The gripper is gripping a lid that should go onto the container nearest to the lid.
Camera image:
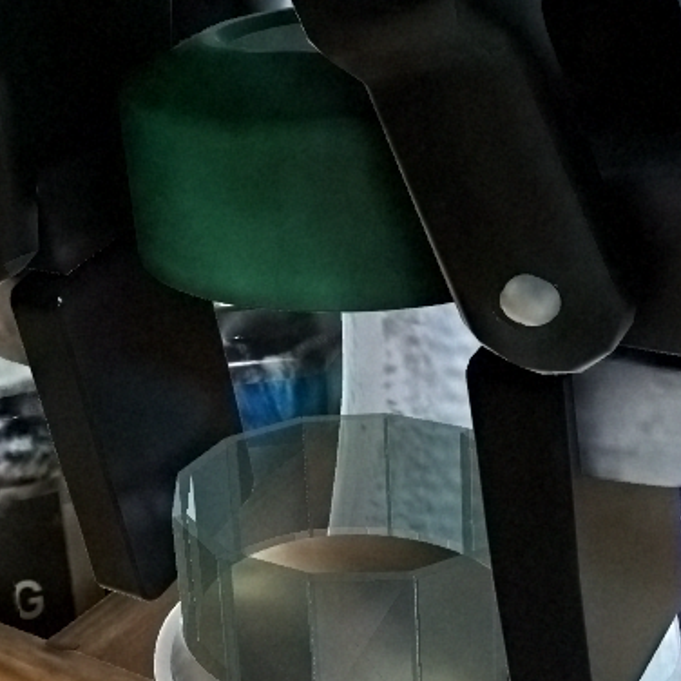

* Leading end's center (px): (356, 237)
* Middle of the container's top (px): (351, 488)
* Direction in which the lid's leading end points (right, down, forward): [0.12, 0.94, 0.31]
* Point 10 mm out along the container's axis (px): (346, 391)
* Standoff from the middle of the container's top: 24.3 mm
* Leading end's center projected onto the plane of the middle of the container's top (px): (368, 477)
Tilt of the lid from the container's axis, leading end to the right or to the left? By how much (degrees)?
0.2 deg left
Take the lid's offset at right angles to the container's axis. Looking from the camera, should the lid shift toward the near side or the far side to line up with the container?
Near side
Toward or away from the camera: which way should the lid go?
Toward the camera
